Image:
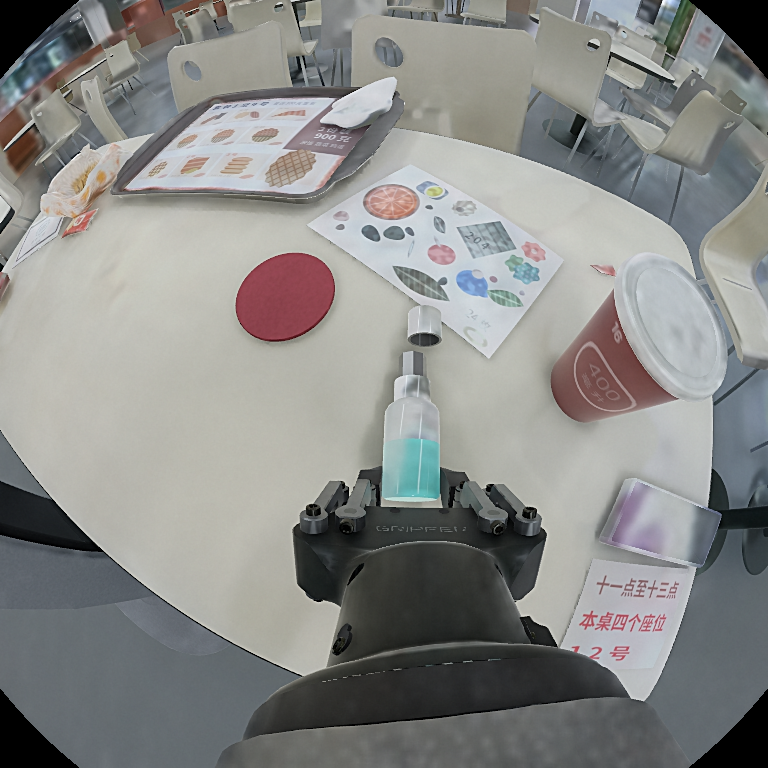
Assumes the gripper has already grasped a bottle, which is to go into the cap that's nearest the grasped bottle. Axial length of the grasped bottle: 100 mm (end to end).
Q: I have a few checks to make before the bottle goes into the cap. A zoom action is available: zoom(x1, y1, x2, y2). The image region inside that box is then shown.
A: zoom(320, 290, 490, 460)
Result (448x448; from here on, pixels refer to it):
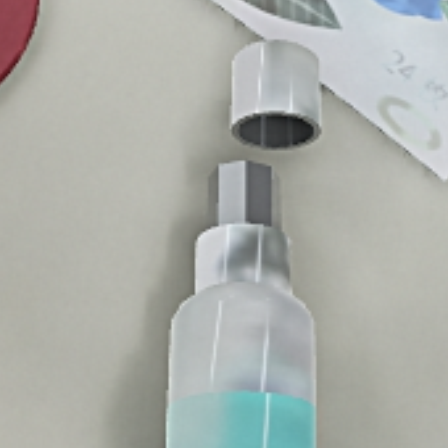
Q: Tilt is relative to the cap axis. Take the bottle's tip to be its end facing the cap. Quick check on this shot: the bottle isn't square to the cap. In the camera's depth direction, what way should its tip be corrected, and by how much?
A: Toward the camera, 6.7°
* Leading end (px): (244, 178)
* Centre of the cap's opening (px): (276, 131)
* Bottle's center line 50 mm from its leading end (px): (242, 353)
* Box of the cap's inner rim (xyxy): [237, 114, 314, 147]
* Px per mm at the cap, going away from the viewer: 1.5
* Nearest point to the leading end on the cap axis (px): (275, 175)
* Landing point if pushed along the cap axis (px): (244, 135)
